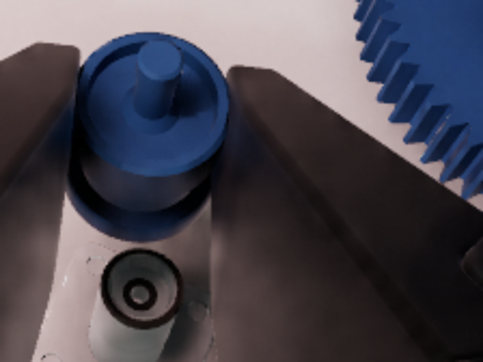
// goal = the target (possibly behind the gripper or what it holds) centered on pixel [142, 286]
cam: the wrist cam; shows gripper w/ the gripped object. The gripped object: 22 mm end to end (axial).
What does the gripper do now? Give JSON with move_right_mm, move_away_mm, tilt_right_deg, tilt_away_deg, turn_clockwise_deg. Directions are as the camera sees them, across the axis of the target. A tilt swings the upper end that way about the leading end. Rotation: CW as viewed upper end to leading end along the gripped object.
{"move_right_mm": 3.6, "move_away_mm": -6.1, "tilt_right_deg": 1, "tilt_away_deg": 4, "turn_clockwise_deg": 0}
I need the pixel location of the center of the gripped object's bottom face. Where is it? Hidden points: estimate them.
(137, 170)
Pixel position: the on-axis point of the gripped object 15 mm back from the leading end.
(152, 98)
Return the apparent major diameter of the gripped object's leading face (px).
155 px
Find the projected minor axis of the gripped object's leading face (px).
142 px
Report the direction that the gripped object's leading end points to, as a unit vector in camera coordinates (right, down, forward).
[-0.04, 0.51, 0.86]
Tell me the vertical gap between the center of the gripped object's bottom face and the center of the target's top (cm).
1.15 cm
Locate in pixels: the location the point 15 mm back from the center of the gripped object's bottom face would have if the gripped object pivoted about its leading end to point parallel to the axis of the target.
(158, 88)
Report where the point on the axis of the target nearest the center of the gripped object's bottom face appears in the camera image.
(158, 239)
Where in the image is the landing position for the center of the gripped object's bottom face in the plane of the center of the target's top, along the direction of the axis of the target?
(124, 221)
